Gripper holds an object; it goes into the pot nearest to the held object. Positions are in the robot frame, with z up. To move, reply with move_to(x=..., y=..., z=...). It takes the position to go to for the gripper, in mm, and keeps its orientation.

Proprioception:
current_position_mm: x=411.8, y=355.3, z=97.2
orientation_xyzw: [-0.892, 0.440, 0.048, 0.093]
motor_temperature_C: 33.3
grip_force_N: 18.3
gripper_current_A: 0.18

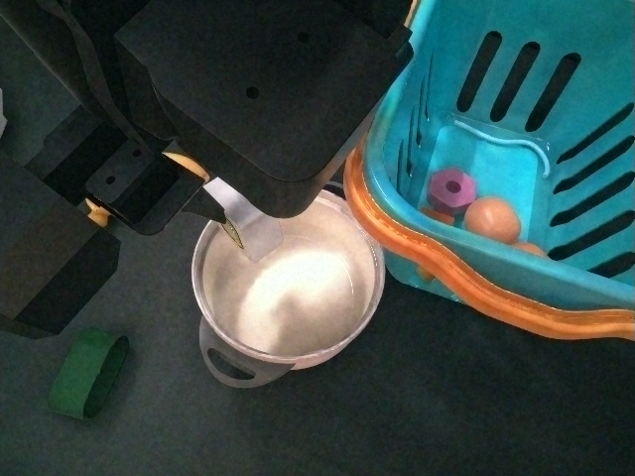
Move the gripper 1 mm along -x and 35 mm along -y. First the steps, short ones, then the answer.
Now at x=411.8, y=355.3, z=97.2
Move by x=-1.0, y=-35.0, z=0.0
x: 411.8 - 1.0 = 410.8
y: 355.3 - 35.0 = 320.3
z: 97.2 + 0.0 = 97.2
=> move_to(x=410.8, y=320.3, z=97.2)
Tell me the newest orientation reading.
[-0.892, 0.440, 0.048, 0.093]
